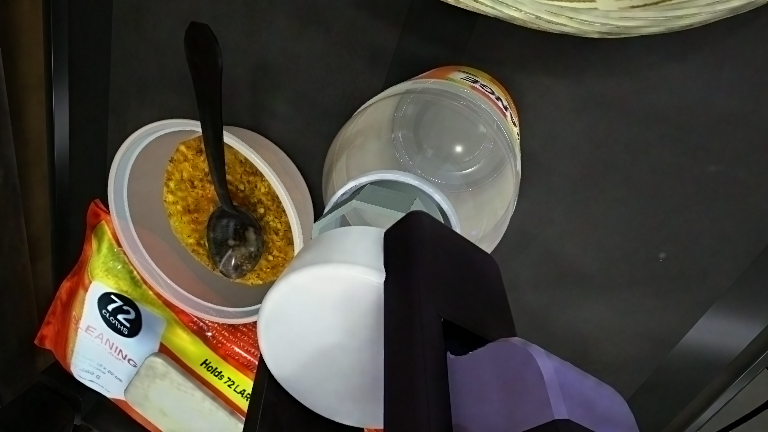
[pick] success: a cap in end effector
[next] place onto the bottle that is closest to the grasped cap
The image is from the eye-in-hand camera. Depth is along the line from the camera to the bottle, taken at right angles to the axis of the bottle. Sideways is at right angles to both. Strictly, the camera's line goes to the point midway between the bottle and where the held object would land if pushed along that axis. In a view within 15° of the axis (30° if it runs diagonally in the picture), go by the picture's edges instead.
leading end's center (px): [370, 305]
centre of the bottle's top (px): [369, 265]
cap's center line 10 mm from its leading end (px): [355, 340]
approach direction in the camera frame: [0.27, -0.38, 0.88]
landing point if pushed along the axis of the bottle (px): [384, 280]
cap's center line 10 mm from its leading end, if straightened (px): [353, 338]
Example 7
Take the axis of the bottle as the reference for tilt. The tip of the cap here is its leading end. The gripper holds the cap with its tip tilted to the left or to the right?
The tip is tilted to the left.
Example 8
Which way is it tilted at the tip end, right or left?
left
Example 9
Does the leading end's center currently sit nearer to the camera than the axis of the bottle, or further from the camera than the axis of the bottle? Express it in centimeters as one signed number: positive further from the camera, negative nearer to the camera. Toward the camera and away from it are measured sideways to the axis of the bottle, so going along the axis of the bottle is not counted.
0.1
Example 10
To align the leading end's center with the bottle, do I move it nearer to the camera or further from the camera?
nearer
